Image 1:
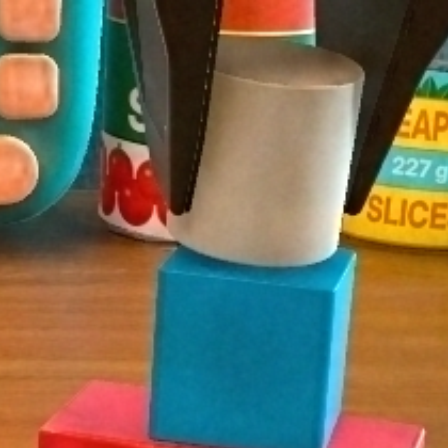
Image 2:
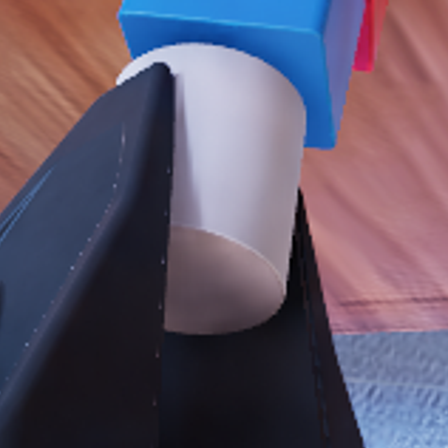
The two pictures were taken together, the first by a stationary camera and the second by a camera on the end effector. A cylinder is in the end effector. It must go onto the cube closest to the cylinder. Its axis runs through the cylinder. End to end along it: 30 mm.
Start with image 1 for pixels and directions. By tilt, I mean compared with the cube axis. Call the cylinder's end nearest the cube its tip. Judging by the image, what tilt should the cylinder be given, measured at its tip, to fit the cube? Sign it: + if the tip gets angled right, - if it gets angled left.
3°

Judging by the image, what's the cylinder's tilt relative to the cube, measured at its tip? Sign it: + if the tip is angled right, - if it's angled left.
-3°

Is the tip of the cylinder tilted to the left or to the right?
The tip is tilted to the left.

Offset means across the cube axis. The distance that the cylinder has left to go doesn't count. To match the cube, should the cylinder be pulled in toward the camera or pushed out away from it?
Pulled in

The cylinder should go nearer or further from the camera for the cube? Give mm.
Nearer, 3.0 mm.

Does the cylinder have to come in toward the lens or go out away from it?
in

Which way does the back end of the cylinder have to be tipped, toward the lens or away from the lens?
Away from the lens

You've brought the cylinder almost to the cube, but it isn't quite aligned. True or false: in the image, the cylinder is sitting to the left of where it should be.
True
